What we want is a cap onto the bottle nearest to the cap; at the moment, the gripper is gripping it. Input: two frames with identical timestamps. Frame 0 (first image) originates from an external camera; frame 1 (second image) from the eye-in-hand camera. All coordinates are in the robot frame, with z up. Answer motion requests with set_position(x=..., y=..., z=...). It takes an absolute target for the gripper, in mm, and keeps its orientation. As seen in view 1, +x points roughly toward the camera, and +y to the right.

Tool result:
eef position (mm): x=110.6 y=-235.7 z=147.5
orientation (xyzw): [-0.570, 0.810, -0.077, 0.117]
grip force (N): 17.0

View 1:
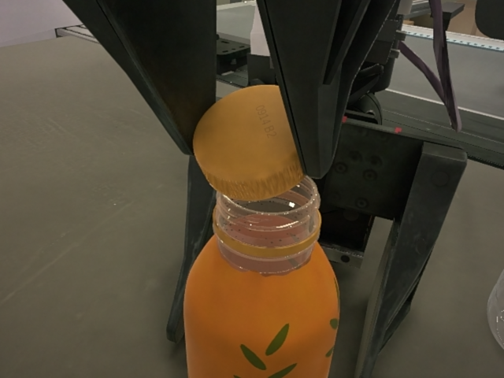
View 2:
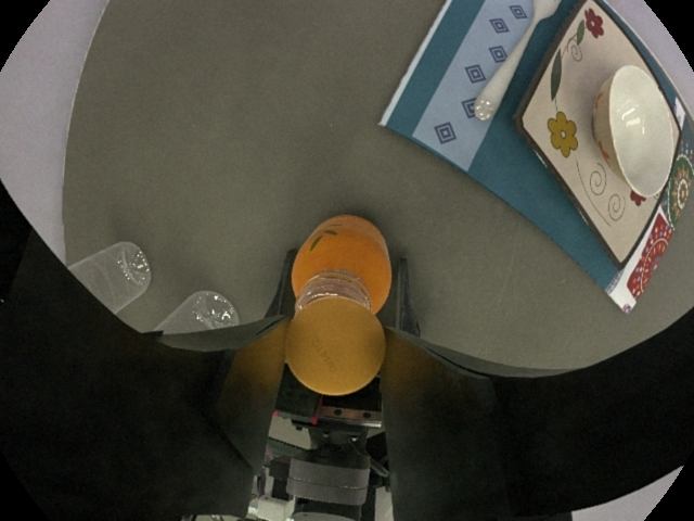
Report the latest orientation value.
[-0.570, 0.810, -0.077, 0.117]
